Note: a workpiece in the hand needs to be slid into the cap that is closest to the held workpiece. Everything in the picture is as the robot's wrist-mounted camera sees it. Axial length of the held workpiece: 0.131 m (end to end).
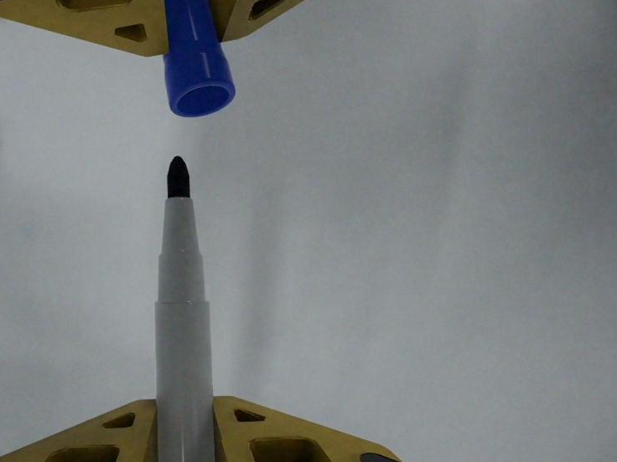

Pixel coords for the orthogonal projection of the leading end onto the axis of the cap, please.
[214, 149]

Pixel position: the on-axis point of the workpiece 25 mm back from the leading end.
[181, 280]

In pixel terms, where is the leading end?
[177, 156]

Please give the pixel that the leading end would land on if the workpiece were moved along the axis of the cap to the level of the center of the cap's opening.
[166, 107]

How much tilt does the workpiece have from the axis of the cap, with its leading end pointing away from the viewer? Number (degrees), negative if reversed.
-6.1

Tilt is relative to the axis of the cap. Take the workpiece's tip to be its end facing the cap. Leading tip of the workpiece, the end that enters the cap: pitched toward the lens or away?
Toward the lens

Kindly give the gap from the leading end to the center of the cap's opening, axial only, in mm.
10.4

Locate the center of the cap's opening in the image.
[202, 101]

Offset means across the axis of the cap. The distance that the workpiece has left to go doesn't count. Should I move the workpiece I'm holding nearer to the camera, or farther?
I should move it farther.

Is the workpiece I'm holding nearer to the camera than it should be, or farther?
It's nearer than it should be.

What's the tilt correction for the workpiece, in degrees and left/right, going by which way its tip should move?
11.1° left

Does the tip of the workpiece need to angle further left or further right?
Further left
